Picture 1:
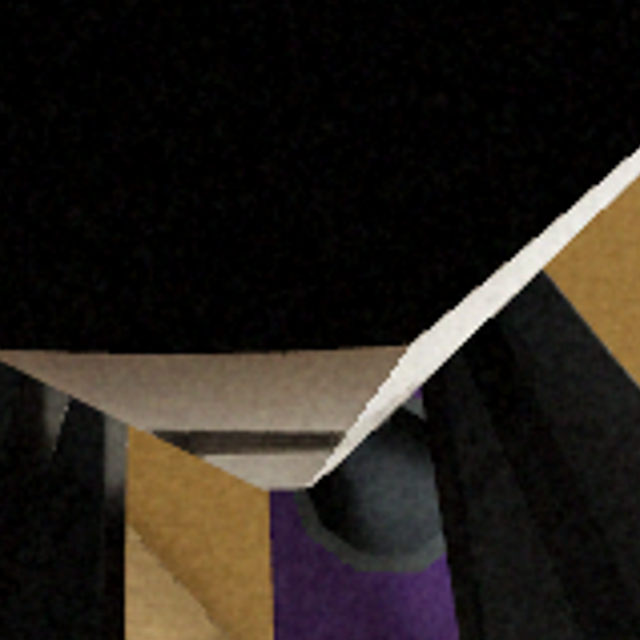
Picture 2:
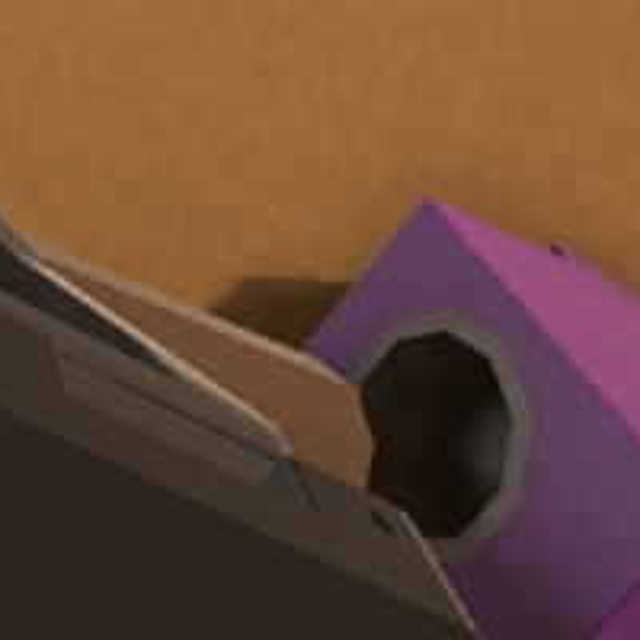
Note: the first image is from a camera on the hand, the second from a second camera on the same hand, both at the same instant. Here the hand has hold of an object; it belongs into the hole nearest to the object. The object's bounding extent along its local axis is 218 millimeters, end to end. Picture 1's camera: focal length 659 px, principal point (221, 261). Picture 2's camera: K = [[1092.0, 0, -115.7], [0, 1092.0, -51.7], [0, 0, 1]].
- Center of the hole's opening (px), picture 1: (379, 474)
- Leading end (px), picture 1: (281, 418)
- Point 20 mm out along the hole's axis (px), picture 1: (382, 459)
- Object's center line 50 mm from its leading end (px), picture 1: (276, 384)
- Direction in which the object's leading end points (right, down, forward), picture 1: [0.10, 0.34, 0.93]
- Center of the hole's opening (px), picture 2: (424, 431)
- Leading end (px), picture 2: (300, 450)
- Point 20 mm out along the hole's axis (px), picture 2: (337, 395)
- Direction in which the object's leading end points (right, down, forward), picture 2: [0.84, 0.43, 0.34]
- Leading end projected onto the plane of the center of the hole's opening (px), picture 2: (319, 458)
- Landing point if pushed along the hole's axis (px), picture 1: (282, 422)
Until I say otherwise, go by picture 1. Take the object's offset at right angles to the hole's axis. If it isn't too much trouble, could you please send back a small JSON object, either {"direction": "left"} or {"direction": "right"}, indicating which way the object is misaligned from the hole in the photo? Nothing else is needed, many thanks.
{"direction": "left"}
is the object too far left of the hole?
yes
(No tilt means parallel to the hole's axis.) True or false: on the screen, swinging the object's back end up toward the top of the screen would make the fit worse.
False
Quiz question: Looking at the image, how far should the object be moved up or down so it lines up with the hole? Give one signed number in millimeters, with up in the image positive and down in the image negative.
-13.9 mm
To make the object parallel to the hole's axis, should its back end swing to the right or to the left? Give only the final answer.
Left
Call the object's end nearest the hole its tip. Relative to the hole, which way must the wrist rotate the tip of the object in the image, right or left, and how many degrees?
Right, 4.0 degrees
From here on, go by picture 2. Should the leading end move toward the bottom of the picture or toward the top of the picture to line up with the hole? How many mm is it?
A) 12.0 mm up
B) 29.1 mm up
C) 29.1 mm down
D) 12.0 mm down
A
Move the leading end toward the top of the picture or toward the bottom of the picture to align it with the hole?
Up
